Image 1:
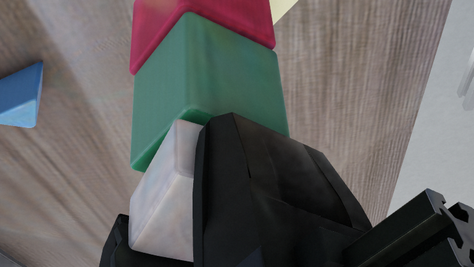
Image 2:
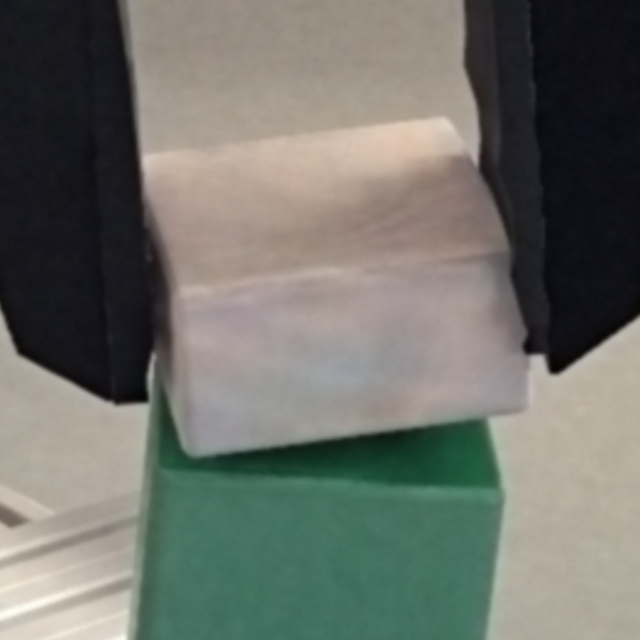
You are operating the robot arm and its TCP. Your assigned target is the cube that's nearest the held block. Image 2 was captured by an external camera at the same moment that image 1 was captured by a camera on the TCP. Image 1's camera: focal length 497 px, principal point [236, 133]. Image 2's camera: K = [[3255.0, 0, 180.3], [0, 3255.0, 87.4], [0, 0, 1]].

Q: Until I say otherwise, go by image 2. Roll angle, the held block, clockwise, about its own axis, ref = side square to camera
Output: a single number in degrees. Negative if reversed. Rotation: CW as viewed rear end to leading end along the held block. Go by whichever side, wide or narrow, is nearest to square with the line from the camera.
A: -9
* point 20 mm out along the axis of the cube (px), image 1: [215, 235]
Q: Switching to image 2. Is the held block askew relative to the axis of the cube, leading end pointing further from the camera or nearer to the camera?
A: further
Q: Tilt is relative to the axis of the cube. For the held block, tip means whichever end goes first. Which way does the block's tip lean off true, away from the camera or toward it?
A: Away
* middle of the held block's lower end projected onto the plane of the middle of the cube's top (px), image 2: [322, 411]
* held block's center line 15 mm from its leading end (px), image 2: [316, 199]
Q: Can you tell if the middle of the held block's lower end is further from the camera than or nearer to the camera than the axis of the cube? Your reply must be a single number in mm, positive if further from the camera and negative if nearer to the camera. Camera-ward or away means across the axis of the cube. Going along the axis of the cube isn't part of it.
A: 0
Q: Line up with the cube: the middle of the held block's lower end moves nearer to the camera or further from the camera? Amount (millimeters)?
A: 0 mm
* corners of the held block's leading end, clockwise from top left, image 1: [175, 115], [298, 151], [240, 221], [129, 197]
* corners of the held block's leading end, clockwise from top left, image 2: [136, 305], [454, 262], [535, 417], [185, 465]
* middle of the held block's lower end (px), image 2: [327, 358]
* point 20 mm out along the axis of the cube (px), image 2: [344, 192]
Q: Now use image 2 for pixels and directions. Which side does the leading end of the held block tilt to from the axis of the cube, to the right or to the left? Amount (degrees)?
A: right, 8°
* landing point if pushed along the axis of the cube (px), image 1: [210, 157]
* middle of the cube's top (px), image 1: [209, 157]
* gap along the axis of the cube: 5 mm
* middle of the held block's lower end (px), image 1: [211, 174]
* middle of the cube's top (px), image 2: [323, 411]
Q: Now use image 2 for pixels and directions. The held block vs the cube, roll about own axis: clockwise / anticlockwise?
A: anticlockwise
